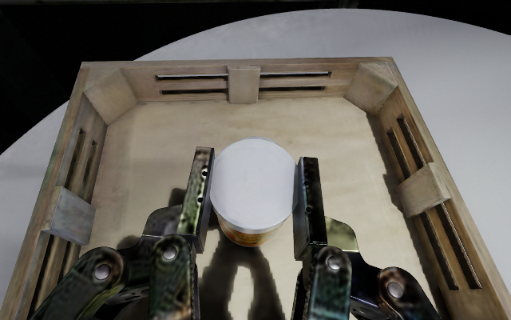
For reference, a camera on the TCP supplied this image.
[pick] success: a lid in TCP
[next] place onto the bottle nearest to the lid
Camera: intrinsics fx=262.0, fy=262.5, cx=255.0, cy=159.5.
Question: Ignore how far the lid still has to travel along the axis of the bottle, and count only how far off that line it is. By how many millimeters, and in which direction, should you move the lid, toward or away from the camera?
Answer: 23 mm away from the camera
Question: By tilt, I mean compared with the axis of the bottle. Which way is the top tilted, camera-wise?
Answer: Toward the camera.
